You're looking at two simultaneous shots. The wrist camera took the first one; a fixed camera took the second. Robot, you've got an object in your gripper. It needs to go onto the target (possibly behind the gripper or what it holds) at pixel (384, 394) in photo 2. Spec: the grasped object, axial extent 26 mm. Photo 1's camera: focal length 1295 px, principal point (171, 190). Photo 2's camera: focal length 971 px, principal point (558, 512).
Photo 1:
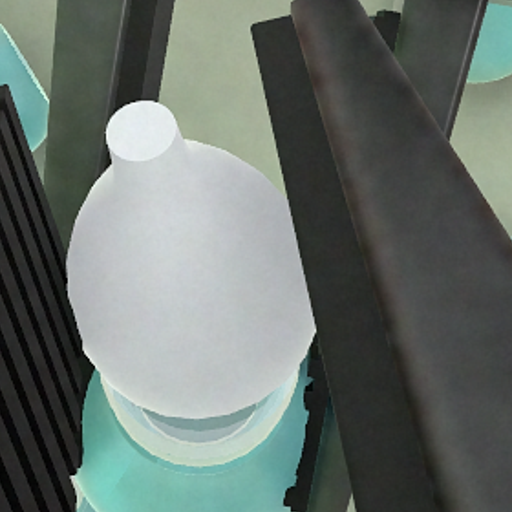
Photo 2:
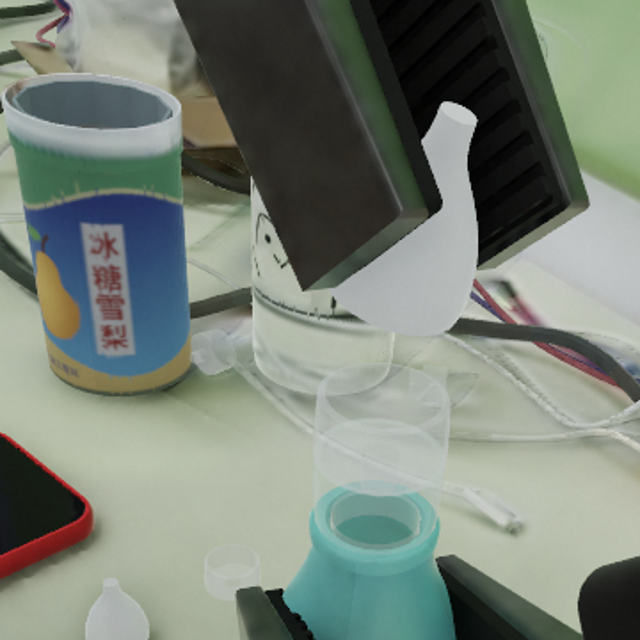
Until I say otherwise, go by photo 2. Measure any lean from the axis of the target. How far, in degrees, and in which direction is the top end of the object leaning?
13° to the right

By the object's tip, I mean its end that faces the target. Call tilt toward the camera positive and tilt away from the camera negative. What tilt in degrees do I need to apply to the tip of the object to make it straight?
+8°

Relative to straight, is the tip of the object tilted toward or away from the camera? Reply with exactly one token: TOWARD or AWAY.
AWAY
